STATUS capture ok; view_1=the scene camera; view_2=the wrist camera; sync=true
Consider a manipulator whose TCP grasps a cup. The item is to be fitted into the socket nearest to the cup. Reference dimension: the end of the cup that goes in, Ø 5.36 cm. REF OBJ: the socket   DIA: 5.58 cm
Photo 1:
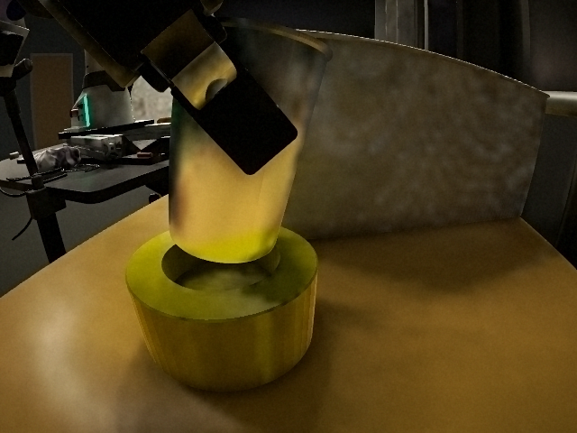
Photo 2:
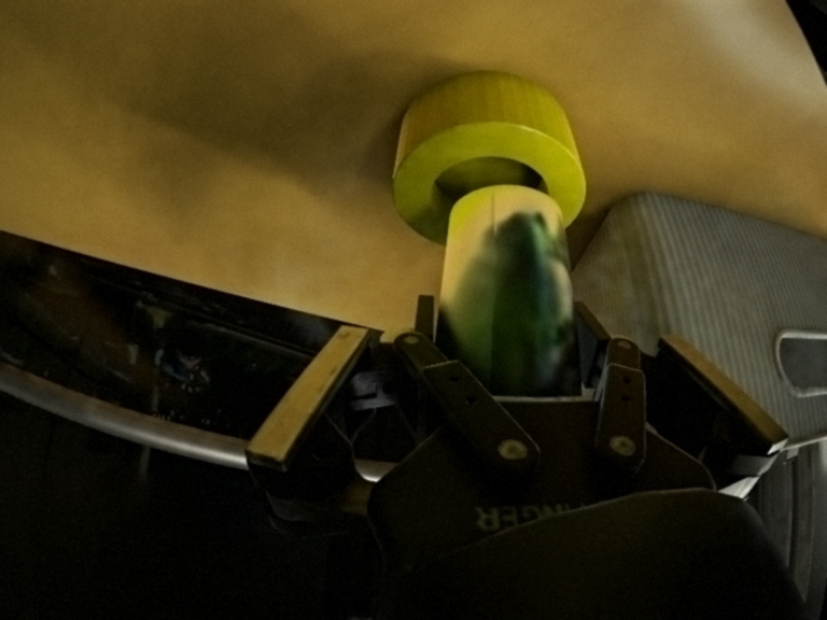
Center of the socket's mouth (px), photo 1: x=220, y=255
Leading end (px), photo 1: x=221, y=239
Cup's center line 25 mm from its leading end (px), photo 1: x=228, y=189
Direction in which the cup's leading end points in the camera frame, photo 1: [-0.19, 0.92, 0.33]
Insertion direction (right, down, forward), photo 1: [-0.02, 0.93, 0.38]
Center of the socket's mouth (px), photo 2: x=489, y=200
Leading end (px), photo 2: x=505, y=211
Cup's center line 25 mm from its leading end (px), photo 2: x=507, y=261
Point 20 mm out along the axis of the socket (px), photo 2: x=491, y=235
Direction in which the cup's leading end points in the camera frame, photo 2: [0.07, -0.97, 0.25]
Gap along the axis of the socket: 4.7 mm
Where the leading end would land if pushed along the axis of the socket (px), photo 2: x=505, y=203
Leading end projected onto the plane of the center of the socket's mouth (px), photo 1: x=222, y=247
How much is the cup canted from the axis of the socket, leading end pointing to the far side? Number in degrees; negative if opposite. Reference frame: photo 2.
-10
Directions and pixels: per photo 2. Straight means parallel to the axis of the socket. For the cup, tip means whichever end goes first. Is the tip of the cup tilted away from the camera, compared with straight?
No
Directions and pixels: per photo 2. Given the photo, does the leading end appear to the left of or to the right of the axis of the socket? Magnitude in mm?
7.3 mm right
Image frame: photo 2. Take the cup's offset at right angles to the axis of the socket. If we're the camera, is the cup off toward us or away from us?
away from us
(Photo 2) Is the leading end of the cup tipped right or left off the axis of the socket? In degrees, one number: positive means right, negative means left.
2
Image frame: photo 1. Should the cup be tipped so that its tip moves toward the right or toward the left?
Its tip should move toward the right.
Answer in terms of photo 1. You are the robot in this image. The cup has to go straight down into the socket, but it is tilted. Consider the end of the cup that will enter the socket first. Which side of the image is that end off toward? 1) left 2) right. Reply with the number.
1
